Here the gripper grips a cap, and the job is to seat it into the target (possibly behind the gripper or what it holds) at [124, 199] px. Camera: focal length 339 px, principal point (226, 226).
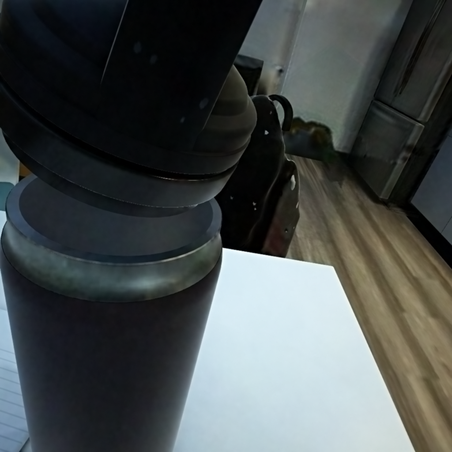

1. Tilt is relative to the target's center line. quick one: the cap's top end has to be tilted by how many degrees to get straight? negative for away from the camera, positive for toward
-12°
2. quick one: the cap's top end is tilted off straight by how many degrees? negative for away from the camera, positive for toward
+12°
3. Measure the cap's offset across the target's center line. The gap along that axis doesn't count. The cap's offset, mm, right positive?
-3 mm
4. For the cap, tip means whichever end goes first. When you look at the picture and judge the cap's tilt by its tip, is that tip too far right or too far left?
The tip is too far left.
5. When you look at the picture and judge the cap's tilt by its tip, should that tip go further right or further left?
The tip should go further right.
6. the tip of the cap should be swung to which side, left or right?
right
